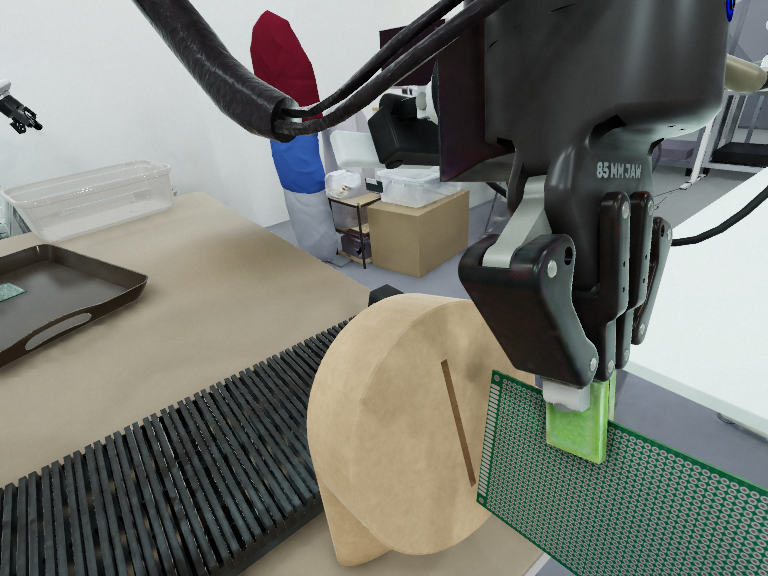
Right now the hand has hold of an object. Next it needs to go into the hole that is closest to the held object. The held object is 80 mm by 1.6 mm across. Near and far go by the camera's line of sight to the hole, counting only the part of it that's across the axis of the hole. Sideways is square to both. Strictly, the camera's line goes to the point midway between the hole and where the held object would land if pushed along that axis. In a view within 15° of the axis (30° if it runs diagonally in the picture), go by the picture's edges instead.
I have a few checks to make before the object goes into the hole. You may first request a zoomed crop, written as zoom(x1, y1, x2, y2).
zoom(378, 186, 768, 576)
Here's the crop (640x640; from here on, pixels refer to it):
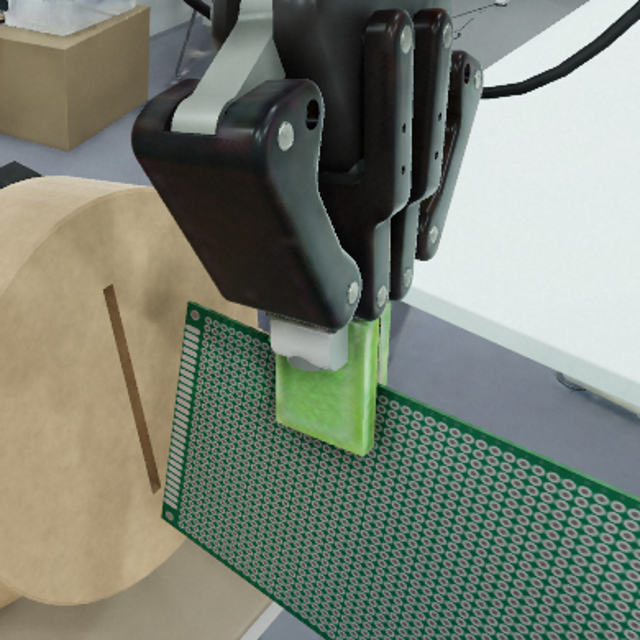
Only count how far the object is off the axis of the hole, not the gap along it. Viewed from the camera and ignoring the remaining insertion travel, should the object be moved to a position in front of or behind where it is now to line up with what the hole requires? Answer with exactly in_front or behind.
behind
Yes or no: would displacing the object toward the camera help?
No
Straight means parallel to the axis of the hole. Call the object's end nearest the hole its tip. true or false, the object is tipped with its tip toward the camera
true
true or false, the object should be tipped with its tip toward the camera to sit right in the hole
false
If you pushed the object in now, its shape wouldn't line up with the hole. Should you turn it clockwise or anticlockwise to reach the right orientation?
Turn it anticlockwise.
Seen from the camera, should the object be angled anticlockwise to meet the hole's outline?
Yes
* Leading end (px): (175, 414)
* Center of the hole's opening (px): (133, 393)
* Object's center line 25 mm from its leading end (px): (246, 457)
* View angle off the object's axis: 64.8°
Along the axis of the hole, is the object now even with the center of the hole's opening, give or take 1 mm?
No
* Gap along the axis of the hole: 19.7 mm
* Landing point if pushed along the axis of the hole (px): (130, 393)
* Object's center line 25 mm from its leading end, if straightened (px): (242, 447)
